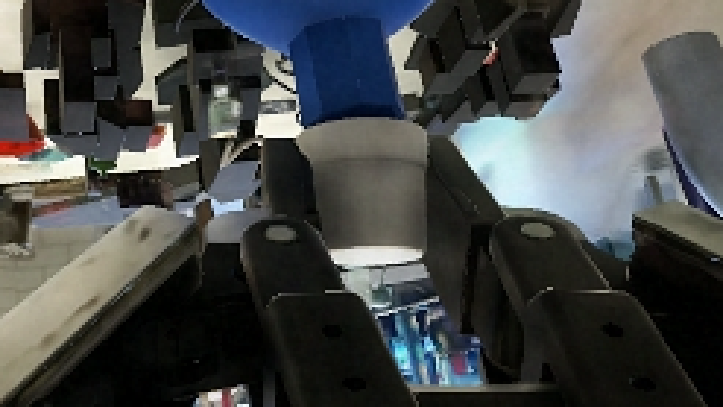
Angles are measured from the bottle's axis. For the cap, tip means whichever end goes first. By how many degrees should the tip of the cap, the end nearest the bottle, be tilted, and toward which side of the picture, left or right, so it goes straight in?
7° to the left
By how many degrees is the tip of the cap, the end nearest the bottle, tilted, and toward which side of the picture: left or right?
7° to the right
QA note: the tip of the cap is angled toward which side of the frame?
Right
